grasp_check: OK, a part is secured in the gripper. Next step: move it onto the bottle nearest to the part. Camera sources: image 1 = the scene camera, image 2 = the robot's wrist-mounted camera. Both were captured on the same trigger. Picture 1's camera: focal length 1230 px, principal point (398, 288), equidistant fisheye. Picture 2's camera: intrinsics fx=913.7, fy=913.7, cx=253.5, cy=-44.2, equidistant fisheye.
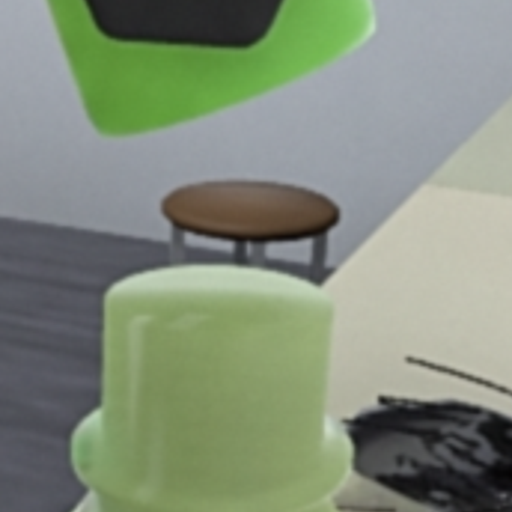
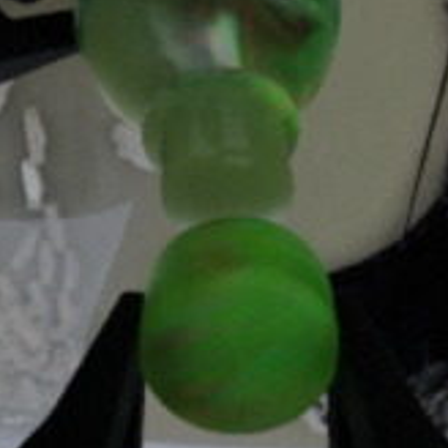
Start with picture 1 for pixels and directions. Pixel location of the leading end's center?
(235, 75)
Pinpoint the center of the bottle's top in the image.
(219, 299)
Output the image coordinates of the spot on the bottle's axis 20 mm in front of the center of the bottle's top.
(228, 110)
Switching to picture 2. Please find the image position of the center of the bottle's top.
(228, 195)
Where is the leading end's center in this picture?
(237, 297)
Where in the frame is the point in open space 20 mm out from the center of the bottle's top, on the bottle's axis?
(236, 279)
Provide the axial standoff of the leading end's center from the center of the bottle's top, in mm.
23.7 mm
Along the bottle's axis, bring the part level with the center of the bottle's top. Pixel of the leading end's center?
(227, 197)
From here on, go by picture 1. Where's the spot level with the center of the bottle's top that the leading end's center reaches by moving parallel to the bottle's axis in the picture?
(224, 300)
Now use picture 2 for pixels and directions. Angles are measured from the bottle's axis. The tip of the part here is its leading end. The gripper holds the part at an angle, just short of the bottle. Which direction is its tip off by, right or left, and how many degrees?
Right, 2 degrees
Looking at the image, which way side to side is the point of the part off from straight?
Right
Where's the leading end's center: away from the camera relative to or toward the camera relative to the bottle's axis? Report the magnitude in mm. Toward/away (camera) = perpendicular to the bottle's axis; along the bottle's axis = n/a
Away, 0.5 mm
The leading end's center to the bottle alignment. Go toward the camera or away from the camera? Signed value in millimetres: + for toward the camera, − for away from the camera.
0.5
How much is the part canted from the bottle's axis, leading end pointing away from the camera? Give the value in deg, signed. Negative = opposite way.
24
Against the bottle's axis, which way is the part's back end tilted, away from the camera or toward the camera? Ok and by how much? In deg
Toward, 24 degrees
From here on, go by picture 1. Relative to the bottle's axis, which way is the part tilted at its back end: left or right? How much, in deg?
Left, 24 degrees
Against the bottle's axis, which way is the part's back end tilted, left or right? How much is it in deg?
Left, 24 degrees
